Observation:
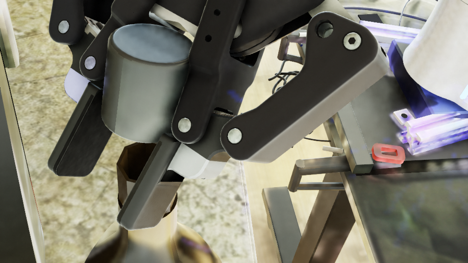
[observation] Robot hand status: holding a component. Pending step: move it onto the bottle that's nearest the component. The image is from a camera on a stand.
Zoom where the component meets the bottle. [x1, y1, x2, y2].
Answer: [40, 0, 290, 250]
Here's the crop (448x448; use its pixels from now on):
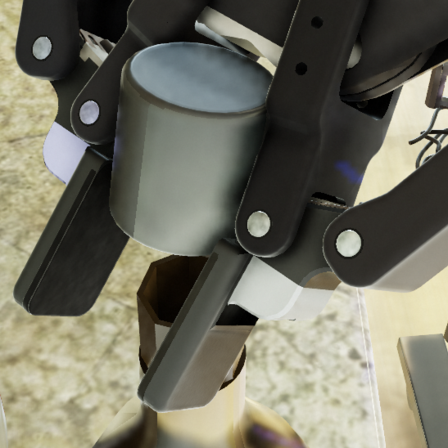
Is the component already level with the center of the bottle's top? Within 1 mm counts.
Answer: No
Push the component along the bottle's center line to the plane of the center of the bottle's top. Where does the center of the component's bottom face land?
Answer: [184, 301]
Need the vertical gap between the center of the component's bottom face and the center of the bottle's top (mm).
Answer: 29.9 mm
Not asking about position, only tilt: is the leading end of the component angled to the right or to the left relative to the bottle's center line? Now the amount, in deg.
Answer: Left, 8°
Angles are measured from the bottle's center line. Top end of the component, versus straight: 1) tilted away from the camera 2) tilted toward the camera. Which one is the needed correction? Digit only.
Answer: 2
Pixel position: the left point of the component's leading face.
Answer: [108, 207]
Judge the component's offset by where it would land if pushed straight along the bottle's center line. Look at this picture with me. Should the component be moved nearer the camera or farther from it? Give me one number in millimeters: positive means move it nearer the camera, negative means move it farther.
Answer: -3.2 mm
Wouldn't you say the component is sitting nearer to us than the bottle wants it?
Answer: Yes
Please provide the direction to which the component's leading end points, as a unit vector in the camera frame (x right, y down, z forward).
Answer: [-0.21, 0.79, 0.57]
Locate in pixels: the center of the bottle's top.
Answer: [192, 290]
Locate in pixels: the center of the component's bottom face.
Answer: [183, 214]
